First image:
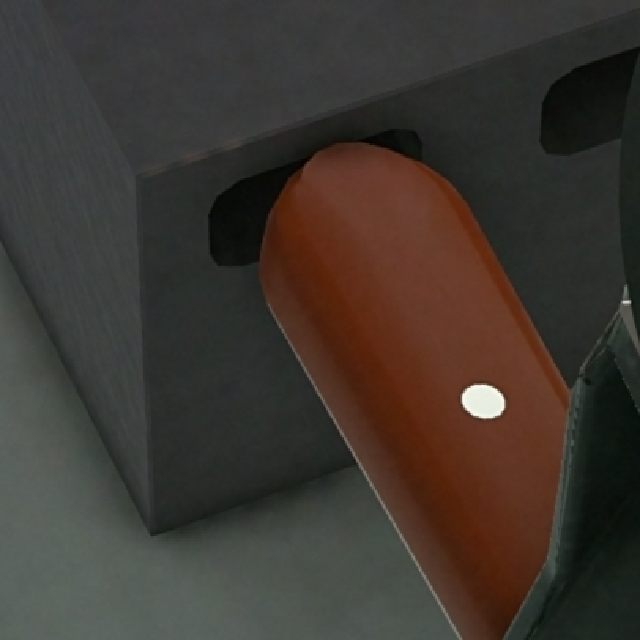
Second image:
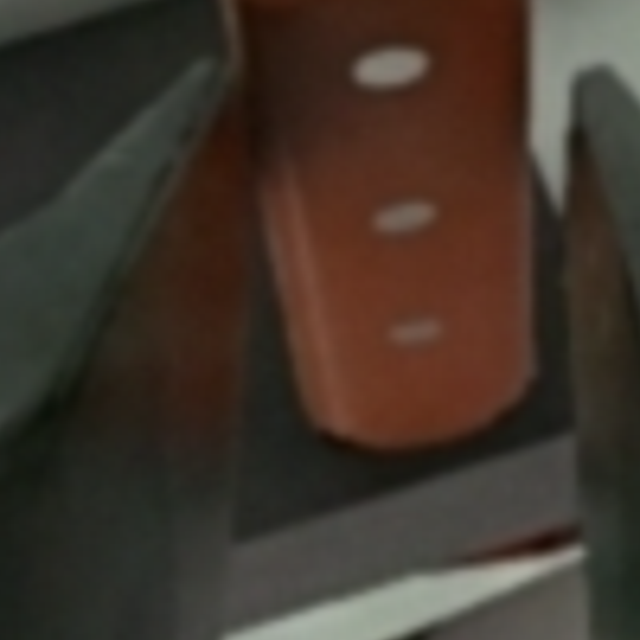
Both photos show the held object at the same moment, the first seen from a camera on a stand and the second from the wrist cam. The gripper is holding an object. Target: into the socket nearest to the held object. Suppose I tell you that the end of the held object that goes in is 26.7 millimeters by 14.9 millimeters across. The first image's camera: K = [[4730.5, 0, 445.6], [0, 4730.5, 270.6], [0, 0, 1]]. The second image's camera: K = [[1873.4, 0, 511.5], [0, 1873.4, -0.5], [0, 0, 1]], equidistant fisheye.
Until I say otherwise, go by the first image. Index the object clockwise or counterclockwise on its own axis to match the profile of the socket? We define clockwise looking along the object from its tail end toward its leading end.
Counterclockwise
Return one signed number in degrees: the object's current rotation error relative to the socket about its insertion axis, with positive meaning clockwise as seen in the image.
9.0
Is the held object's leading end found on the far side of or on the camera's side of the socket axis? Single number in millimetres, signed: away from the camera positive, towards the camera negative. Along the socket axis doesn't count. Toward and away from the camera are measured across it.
-2.9
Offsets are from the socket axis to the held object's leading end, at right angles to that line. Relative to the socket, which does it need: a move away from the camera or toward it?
away
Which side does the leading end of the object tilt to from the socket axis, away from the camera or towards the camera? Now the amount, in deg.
Towards, 0.6°
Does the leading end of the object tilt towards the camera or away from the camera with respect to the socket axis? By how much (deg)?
Towards, 0.6°
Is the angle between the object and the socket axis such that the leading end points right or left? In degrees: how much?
Right, 0.4°
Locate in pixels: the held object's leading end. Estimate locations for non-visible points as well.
(328, 184)
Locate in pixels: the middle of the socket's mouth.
(316, 198)
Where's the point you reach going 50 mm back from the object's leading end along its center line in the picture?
(497, 487)
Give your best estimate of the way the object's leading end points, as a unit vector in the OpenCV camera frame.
[-0.41, -0.73, 0.55]
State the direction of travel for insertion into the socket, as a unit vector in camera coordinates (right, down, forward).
[-0.42, -0.72, 0.56]
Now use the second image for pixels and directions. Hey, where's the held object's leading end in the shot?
(415, 385)
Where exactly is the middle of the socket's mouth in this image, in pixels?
(415, 359)
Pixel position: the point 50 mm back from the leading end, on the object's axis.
(400, 236)
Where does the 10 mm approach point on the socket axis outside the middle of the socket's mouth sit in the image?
(412, 335)
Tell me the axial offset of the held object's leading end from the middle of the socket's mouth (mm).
1.1 mm
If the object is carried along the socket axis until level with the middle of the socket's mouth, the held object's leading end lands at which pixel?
(415, 388)
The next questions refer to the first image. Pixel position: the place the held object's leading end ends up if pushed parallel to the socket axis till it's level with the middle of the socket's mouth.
(324, 178)
